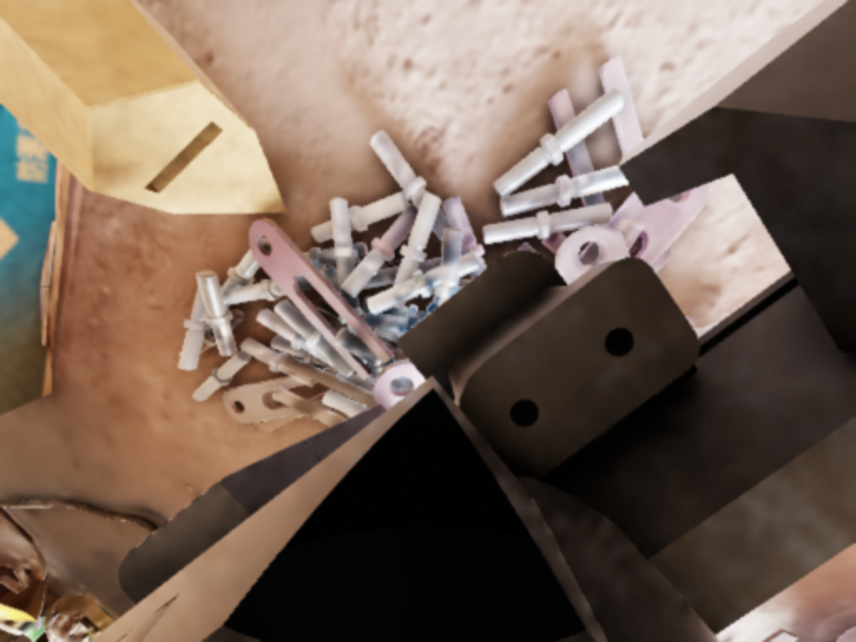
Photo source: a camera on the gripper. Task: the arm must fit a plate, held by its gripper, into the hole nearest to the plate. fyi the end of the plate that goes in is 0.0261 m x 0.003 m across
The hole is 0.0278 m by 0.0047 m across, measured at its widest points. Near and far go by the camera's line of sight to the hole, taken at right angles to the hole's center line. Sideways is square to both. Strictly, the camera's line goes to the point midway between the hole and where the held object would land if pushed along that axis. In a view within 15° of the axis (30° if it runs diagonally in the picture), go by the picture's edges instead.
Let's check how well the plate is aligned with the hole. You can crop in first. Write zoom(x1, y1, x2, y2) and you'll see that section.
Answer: zoom(50, 0, 540, 490)
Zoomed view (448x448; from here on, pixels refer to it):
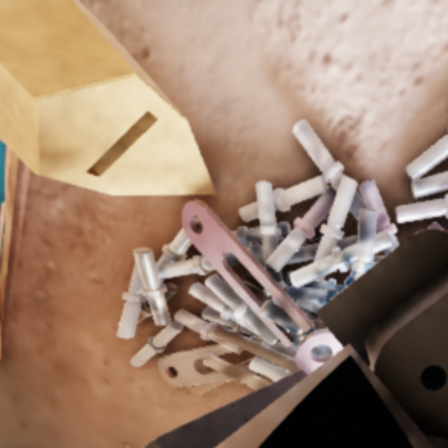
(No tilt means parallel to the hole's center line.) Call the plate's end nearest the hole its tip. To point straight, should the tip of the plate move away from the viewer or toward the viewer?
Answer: away
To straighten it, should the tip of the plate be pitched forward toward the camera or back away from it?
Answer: The tip should be pitched back away from the camera.
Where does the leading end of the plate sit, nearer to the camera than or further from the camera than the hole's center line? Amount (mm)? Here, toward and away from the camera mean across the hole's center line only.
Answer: Further, 13.4 mm
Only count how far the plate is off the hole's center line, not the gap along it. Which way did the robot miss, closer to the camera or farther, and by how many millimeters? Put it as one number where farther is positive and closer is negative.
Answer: +13.4 mm
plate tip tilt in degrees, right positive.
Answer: -3.4
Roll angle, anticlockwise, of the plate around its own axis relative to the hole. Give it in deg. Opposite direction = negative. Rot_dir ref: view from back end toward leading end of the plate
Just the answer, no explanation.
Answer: 8.5
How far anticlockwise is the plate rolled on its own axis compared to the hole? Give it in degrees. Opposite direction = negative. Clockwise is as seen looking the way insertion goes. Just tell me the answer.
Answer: 8.5
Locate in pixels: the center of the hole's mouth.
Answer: (122,145)
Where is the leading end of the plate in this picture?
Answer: (306,337)
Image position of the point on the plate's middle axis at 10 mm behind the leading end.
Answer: (321,351)
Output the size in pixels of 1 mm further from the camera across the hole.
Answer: 2.8
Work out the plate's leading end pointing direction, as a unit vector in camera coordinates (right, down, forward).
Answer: [-0.61, -0.70, -0.38]
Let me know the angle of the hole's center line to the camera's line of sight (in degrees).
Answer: 52.2°
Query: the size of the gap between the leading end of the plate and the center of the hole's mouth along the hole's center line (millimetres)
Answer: 88.4 mm
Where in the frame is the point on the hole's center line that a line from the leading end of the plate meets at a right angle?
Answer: (308,343)
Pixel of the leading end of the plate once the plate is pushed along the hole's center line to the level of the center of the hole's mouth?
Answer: (147,166)
